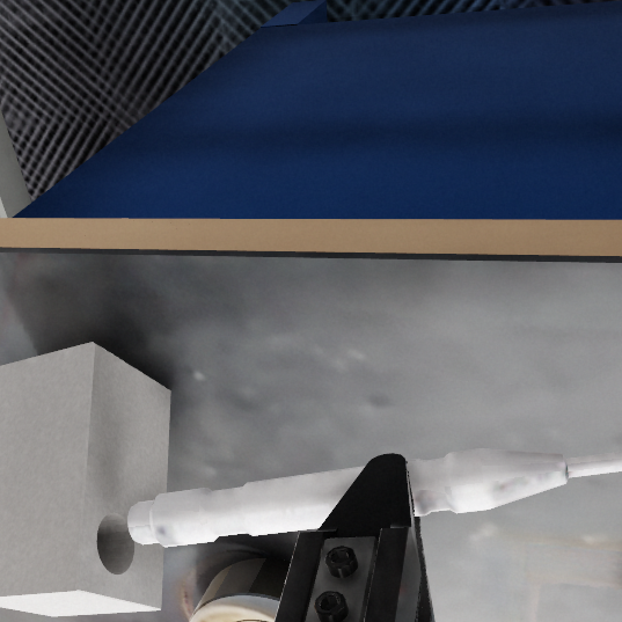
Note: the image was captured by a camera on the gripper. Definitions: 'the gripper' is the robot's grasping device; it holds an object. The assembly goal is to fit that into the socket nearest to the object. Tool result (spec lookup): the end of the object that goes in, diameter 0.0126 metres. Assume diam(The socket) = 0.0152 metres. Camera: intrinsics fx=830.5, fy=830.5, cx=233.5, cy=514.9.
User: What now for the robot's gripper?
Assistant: Tilt the object's rear end 10 degrees nearer to the camera, pivoting on its leading end. Shift the object 4.2 mm toward the bottom of the picture and 2.0 mm further from the camera. Then guide it straight in.
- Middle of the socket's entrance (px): (116, 543)
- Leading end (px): (134, 524)
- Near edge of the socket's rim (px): (96, 546)
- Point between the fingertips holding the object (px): (395, 471)
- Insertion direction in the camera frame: [-0.87, 0.10, 0.49]
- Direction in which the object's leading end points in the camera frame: [-0.94, 0.12, 0.33]
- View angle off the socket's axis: 53 degrees
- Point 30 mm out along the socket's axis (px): (221, 532)
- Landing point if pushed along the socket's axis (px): (109, 527)
